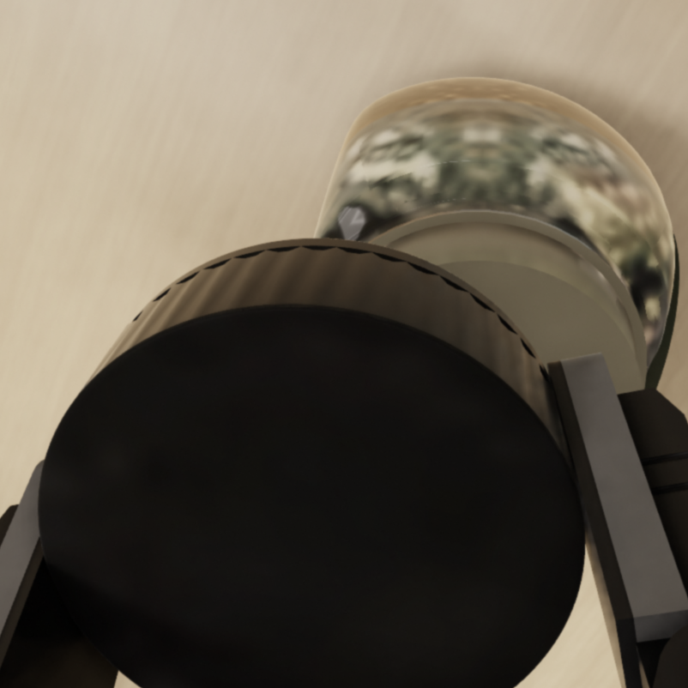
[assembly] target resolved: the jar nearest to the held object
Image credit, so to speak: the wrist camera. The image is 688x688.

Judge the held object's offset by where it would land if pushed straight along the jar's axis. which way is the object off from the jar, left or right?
left
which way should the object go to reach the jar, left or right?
right
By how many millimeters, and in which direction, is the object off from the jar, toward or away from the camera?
8.1 mm toward the camera
